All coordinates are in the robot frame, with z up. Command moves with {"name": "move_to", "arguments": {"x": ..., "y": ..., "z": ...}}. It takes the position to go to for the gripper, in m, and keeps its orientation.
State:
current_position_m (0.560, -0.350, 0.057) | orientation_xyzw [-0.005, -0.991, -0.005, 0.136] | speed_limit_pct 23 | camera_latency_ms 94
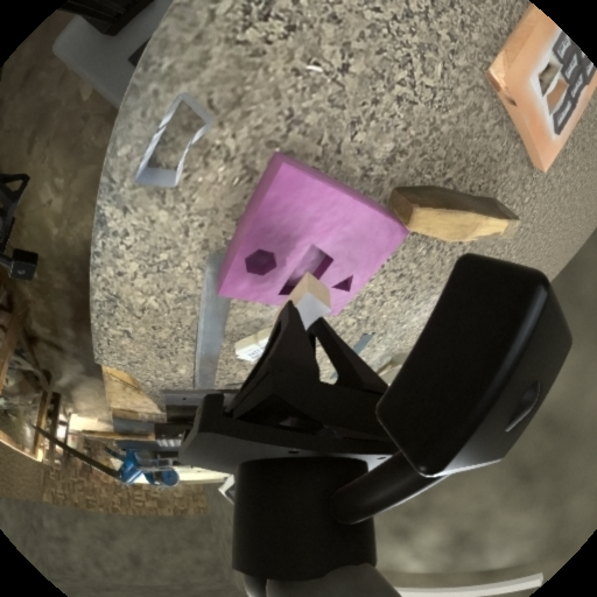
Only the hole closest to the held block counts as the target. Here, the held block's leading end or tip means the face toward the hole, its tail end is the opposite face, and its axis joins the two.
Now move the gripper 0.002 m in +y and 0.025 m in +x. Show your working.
Now at (0.560, -0.350, 0.057)
Move by (0.025, 0.002, 0.000)
x: 0.560 + 0.025 = 0.585
y: -0.350 + 0.002 = -0.348
z: 0.057 + 0.000 = 0.057
Answer: {"name": "move_to", "arguments": {"x": 0.585, "y": -0.348, "z": 0.057}}
